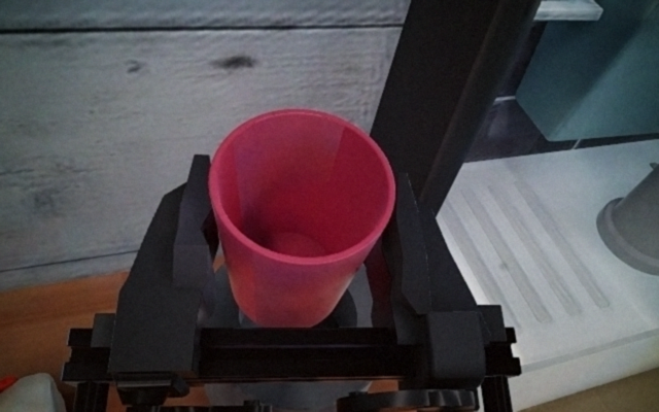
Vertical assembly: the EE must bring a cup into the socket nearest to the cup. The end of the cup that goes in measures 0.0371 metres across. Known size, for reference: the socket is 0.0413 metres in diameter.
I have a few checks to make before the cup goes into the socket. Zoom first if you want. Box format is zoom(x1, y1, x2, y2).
zoom(90, 42, 460, 412)
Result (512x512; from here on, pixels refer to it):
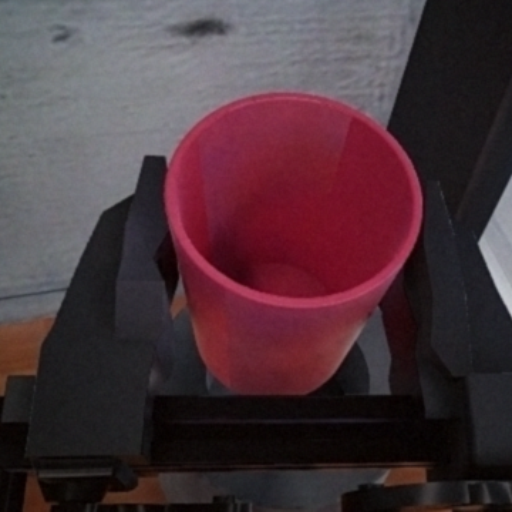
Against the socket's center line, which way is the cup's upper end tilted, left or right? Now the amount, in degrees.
left, 1°
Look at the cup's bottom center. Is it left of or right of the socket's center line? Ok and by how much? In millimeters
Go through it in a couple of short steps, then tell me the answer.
Bottom at [272, 328], socket at [289, 374]
Gap along the axis ≈ 24.9 mm
Pushed straight in, it lands at [261, 381]
Its miss has a component of 25.4 px left
Scale that way ≈ 4.0 px/mm
Offset = 25.4 / 4.0 = 6.4 mm
So: left, 6.4 mm
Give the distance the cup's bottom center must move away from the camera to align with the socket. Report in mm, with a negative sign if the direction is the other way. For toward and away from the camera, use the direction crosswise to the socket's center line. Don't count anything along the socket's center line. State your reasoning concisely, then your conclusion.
Bottom at [272, 328], socket at [289, 374]
Gap along the axis ≈ 24.9 mm
Pushed straight in, it lands at [261, 381]
Its miss has a component of 13.9 px closer to the camera
Scale that way ≈ 3.6 px/mm
Offset = 13.9 / 3.6 = 3.9 mm
So: +3.9
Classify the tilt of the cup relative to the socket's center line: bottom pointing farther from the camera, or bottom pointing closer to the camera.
farther
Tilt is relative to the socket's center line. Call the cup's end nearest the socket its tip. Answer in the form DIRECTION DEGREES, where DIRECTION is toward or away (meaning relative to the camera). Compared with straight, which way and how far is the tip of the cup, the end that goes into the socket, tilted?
away 8
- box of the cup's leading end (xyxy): [195, 261, 347, 403]
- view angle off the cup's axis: 24°
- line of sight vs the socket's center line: 29°
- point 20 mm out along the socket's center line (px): [300, 332]
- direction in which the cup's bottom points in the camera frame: [-0.14, 0.52, 0.84]
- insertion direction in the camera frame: [-0.17, 0.63, 0.75]
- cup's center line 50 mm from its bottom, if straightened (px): [305, 173]
